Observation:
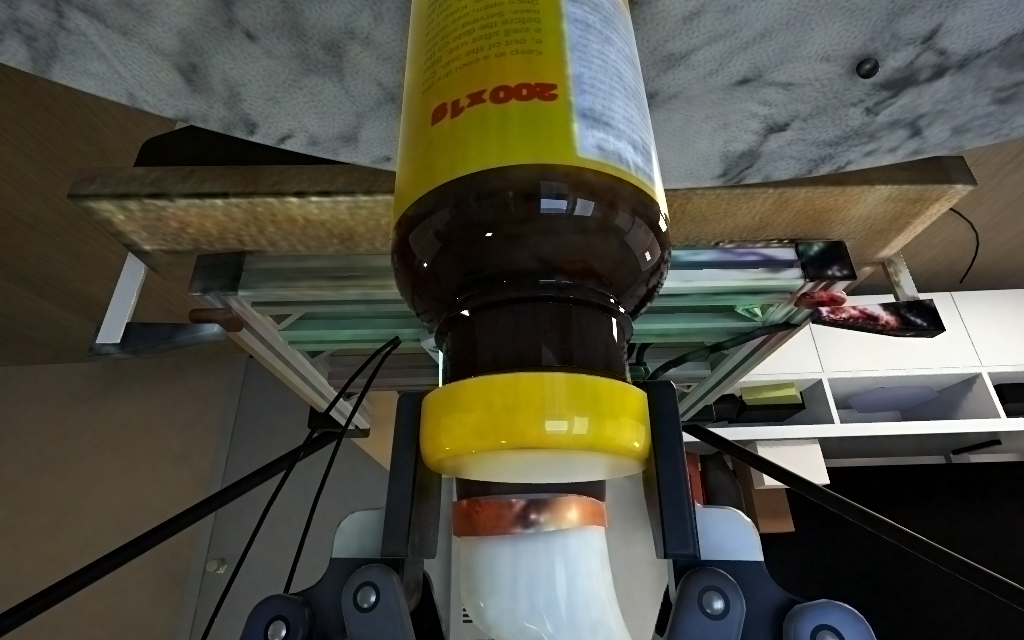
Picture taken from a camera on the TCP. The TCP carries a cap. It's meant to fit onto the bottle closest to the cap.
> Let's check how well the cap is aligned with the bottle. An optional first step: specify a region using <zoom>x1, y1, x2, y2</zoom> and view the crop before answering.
<zoom>330, 290, 680, 640</zoom>
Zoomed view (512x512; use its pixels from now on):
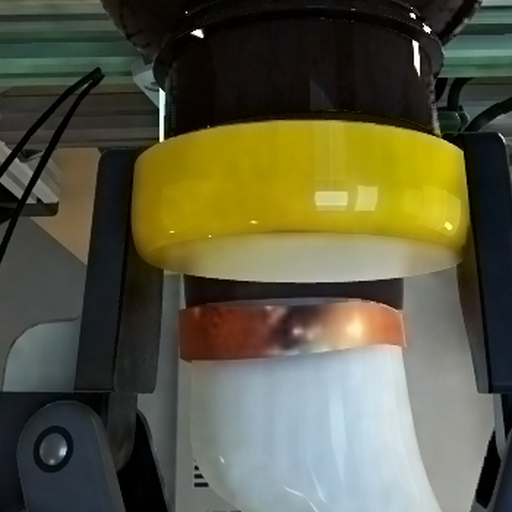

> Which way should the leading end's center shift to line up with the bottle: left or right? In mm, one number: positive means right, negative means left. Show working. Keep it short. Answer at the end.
Leading end at (301, 172), bottle at (301, 159)
Gap along the axis ≈ 3.5 mm
Pushed straight on, it lands at (300, 152)
Its miss has a component of 0.7 px left
Scale that way ≈ 5.71 px/mm
Offset = 0.7 / 5.71 = 0.1 mm
=> 0.1

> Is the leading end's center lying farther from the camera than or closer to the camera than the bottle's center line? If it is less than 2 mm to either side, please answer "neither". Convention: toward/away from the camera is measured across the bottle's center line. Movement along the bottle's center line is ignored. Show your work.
Leading end at (301, 172), bottle at (301, 159)
Gap along the axis ≈ 3.5 mm
Pushed straight on, it lands at (300, 152)
Its miss has a component of 6.3 px closer to the camera
Scale that way ≈ 1.63 px/mm
Offset = 6.3 / 1.63 = 3.9 mm
=> closer

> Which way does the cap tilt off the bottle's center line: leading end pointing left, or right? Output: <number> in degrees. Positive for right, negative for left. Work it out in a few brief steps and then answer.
Leading end at (301, 172)
10 mm back along its center line: (301, 231)
If it were straight, that would be at (303, 231)
The difference has a component of 1.9 px left
At about 6.05 px/mm, that's 1.9 / 6.05 = 0.3 mm
Its back end leans asin(0.3 / 10) = 2° that way, so its leading end points right
=> 2
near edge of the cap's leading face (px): (298, 118)
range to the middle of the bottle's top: 13.5 cm
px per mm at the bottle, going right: 5.6
